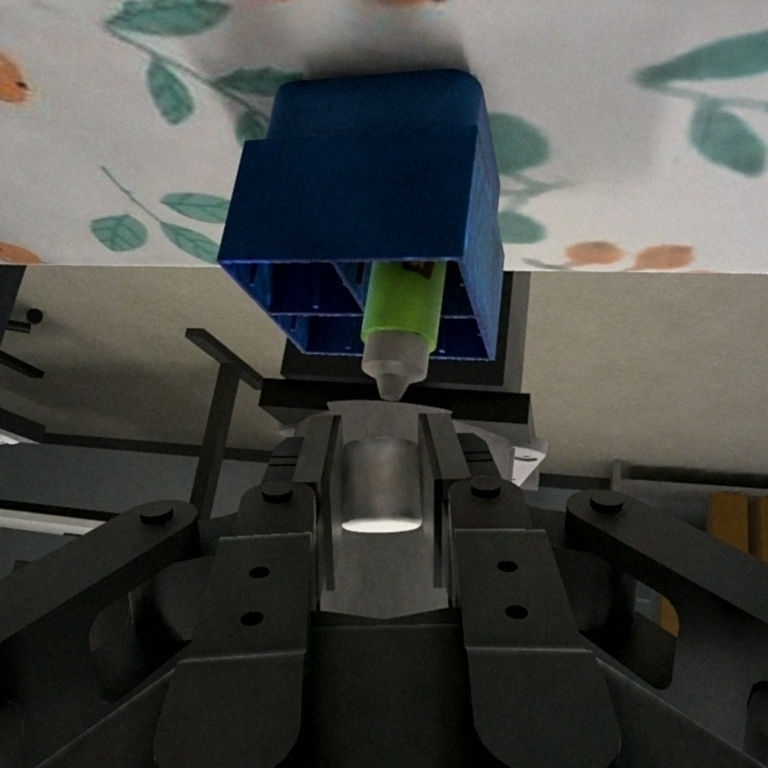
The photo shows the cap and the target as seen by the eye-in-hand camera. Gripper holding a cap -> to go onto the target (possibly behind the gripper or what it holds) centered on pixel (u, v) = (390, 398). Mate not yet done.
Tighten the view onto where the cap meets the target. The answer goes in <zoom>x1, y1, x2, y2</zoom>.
<zoom>260, 350, 490, 580</zoom>
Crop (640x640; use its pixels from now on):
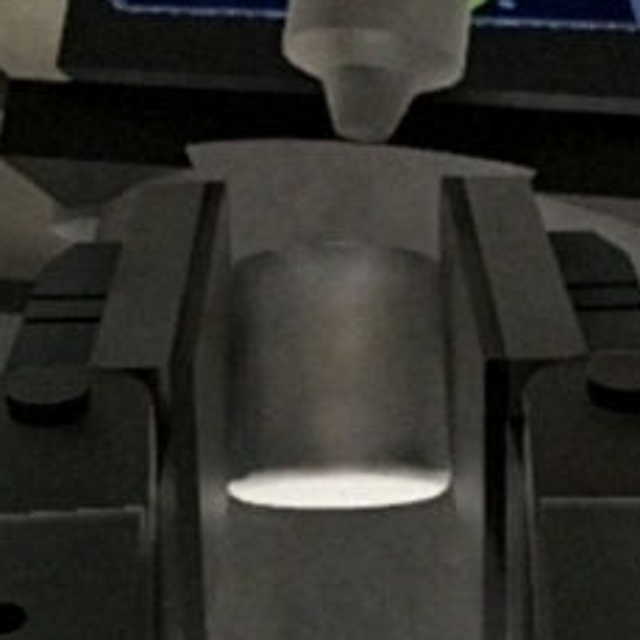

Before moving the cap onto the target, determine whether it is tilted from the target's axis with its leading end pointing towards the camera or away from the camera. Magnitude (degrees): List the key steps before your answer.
If it were straight, the cap would be seen about 77° from end-on
It's seen about 76° from end-on
Its tail end leans 77 - 76 = 1° towards the camera, so its leading end points away from the camera
So: 1° away

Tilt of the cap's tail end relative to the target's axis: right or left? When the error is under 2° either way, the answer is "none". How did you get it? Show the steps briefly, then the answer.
Leading end at (334, 269)
10 mm back along its center line: (336, 390)
If it were straight, that would be at (317, 389)
The difference has a component of 19.3 px right
At about 12.34 px/mm, that's 19.3 / 12.34 = 1.6 mm
Its tail end leans asin(1.6 / 10) = 9° that way, so its leading end points left
So: Right

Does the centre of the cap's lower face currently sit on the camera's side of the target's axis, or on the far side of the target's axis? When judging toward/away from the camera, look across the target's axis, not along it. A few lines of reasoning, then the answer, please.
Leading end at (334, 269), target at (362, 133)
Gap along the axis ≈ 10.8 mm
Pushed straight on, it lands at (352, 145)
Its miss has a component of 13.2 px away from the camera
Scale that way ≈ 3.38 px/mm
Offset = 13.2 / 3.38 = 3.9 mm
So: Far side
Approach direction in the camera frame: [0.14, -0.94, 0.30]
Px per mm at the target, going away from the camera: 3.5
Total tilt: 9°
